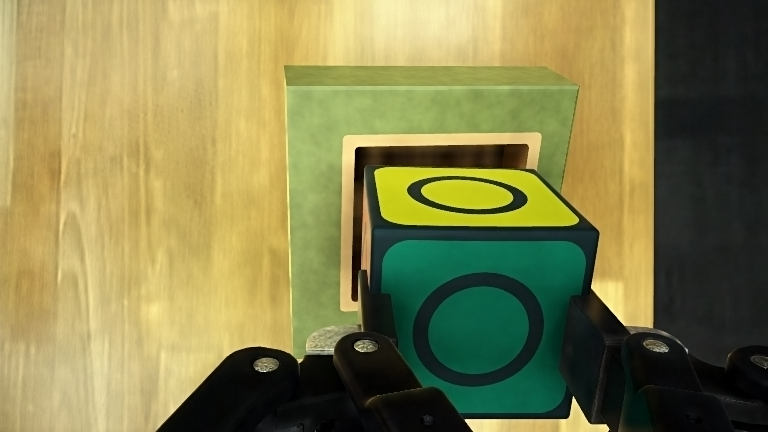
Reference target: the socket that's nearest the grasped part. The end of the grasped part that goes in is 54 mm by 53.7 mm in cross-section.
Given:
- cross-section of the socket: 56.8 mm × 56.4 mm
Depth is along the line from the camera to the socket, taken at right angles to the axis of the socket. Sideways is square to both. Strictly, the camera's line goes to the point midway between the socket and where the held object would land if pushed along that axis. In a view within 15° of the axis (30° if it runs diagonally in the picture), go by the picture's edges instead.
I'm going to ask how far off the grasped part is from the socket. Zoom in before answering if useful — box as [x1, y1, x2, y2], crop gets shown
[220, 32, 620, 432]
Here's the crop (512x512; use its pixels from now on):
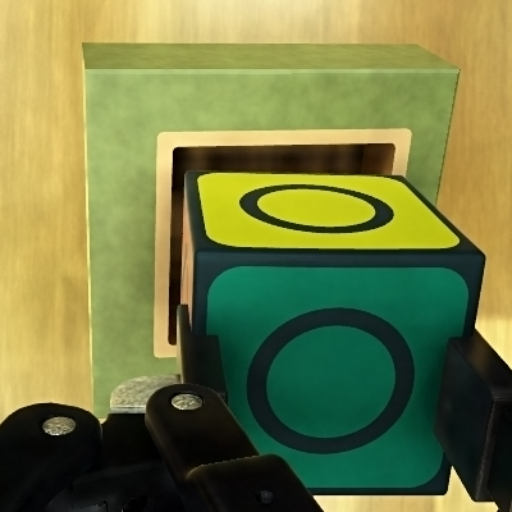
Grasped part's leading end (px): x=287, y=273
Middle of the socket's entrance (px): x=278, y=248
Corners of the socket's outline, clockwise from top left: x=172, y=146, x=397, y=142, x=368, y=334, x=167, y=345
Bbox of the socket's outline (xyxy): [167, 142, 397, 345]
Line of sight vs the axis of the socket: 30°
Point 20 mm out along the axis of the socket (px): x=298, y=285
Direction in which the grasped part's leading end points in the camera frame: [-0.06, -0.34, 0.94]
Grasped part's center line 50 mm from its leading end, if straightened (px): x=351, y=392
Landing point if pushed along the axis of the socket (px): x=280, y=258
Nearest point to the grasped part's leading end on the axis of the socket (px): x=286, y=262
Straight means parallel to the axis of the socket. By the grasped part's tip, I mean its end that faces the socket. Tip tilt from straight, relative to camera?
8° away from the camera.
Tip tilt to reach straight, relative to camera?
8° toward the camera.
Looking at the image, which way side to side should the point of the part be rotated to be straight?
Left
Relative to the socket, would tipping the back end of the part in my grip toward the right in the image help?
Yes
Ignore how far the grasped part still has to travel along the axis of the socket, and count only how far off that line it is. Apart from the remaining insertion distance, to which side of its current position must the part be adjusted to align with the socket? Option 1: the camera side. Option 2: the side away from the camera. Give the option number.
1
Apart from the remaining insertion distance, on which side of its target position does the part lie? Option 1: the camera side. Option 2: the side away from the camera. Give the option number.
2
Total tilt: 9°
